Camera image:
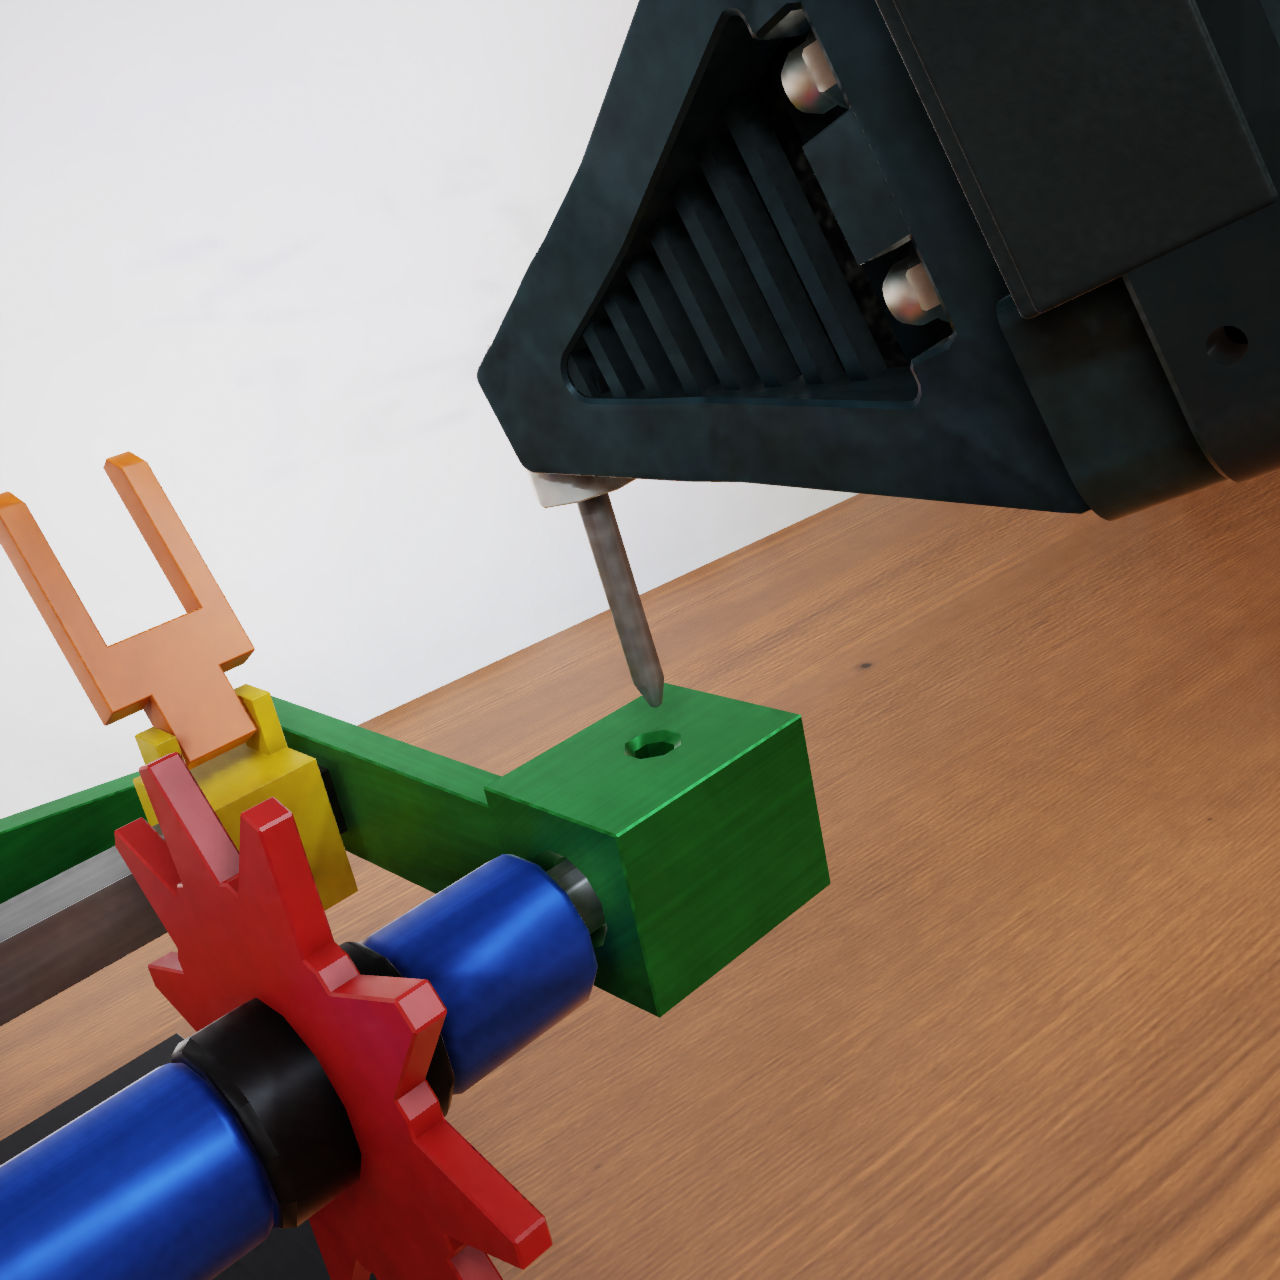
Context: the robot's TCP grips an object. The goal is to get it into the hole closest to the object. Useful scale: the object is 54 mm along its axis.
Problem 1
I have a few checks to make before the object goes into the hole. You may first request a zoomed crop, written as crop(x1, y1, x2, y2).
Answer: crop(440, 490, 790, 840)
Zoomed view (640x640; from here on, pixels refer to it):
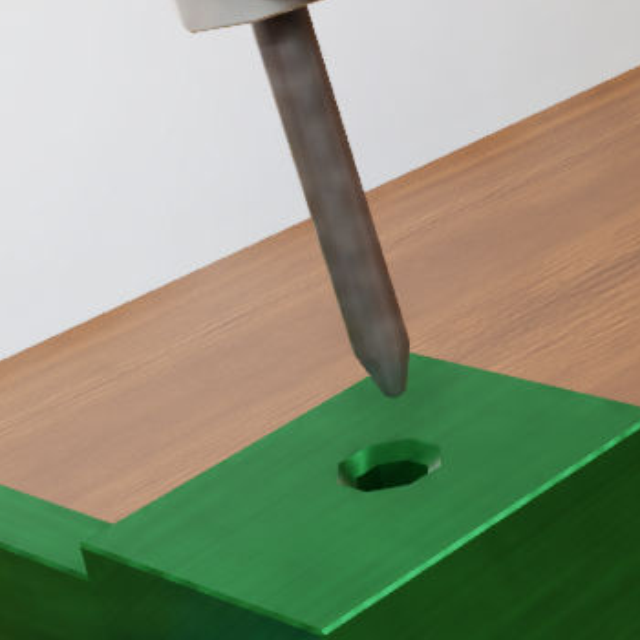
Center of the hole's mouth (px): (389, 464)
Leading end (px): (396, 395)
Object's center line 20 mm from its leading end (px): (321, 151)
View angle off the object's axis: 71 degrees

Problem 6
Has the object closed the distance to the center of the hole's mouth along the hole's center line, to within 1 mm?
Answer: No
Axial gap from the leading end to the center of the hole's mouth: 4.5 mm
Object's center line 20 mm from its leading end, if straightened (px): (343, 152)
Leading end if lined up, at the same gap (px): (377, 412)
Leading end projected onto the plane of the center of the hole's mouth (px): (407, 447)

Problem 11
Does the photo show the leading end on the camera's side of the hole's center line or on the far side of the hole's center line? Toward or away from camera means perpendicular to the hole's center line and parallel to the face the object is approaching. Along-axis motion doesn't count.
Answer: Far side

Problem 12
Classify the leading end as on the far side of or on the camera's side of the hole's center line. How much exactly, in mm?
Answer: 2.4 mm to the far side

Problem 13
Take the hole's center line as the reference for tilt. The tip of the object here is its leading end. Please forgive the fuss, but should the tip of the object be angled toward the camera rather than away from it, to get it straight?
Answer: No

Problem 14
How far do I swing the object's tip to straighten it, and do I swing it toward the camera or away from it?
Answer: 5°, away from the camera

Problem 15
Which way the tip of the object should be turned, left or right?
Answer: It should be turned to the left.

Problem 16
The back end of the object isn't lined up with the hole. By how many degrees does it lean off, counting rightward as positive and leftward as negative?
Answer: -5°

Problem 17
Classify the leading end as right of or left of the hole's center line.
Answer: Right

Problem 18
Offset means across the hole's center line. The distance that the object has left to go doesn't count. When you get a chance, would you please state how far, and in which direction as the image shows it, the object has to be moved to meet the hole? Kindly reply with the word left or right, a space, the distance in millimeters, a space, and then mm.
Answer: left 1.7 mm
